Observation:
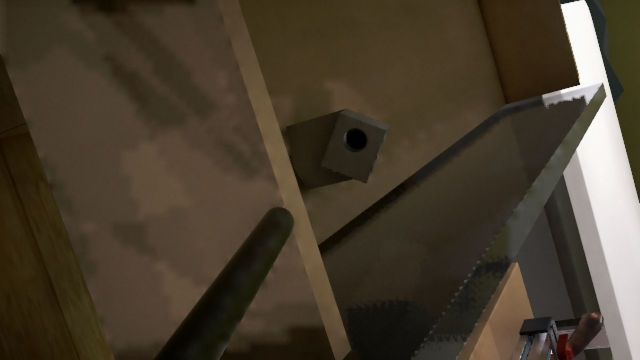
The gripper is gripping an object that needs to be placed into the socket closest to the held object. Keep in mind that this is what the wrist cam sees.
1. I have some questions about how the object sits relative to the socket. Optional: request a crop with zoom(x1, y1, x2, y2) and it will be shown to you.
zoom(190, 110, 400, 320)
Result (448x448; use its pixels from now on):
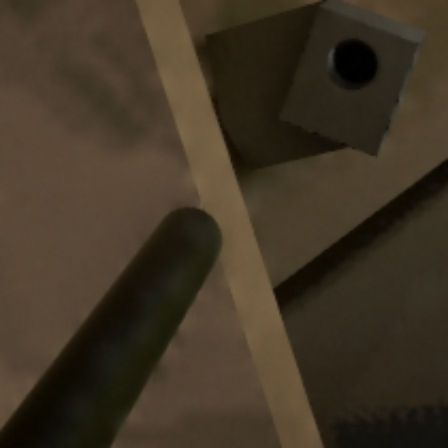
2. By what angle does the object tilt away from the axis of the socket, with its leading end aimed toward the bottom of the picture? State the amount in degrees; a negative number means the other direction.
-1
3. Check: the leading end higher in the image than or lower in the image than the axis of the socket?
lower
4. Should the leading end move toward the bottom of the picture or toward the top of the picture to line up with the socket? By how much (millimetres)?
2.6 mm up
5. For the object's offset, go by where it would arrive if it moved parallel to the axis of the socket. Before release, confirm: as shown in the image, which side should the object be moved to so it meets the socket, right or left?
Right
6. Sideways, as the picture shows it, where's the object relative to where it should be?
Too far left
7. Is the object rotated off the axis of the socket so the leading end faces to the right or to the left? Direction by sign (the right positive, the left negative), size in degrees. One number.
-3
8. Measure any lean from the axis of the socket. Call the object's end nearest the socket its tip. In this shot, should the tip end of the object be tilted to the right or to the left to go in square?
It should be tilted to the right.
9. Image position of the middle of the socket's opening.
(352, 64)
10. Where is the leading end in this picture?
(189, 239)
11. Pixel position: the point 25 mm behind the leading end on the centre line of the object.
(153, 292)
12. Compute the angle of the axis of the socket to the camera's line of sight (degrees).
10
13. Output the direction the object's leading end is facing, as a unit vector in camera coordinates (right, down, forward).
[0.12, -0.21, 0.97]
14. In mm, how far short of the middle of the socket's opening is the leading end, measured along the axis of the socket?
Can't tell exactly from nearly end-on: roughly 157 to 196 mm. A look from the side would help.
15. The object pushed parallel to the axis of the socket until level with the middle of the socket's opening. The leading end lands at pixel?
(345, 74)
